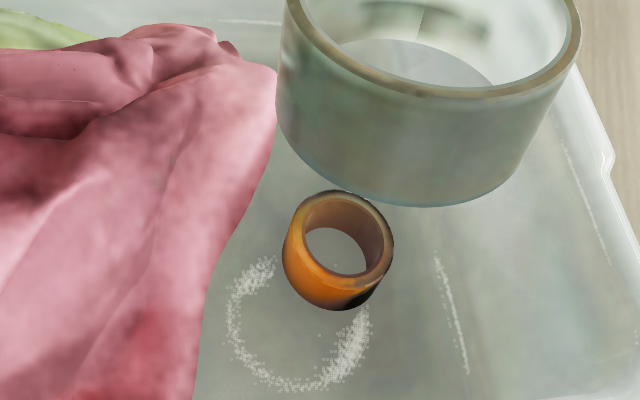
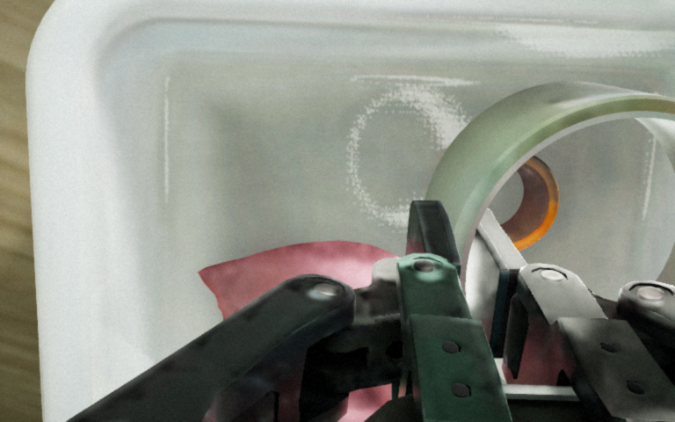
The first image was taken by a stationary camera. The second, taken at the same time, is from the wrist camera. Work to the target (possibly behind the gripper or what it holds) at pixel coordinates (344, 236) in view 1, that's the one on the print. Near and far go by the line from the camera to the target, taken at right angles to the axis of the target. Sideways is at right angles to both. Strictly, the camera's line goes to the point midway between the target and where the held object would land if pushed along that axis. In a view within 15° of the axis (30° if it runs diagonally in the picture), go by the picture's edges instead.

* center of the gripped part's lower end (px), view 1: (402, 110)
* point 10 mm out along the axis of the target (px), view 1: (349, 225)
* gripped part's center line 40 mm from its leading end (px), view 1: (430, 13)
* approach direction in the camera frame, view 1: [-0.21, 0.52, 0.83]
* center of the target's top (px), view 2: (505, 201)
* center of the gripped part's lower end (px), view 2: (557, 224)
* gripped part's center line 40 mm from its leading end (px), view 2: (611, 269)
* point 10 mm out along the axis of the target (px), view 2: (515, 206)
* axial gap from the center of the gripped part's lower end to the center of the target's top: 70.1 mm
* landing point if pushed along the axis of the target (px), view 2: (481, 188)
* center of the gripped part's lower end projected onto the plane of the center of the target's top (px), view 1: (351, 213)
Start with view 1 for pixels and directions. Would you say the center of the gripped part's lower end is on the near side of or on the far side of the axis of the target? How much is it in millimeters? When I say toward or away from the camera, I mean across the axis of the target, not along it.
far side, 12.1 mm
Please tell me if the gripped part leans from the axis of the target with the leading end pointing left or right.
right
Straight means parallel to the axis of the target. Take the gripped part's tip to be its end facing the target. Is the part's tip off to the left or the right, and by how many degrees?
The right, 7°
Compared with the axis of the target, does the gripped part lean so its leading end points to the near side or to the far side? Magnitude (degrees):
near side, 3°
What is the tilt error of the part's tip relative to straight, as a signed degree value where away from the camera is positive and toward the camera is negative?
-3°
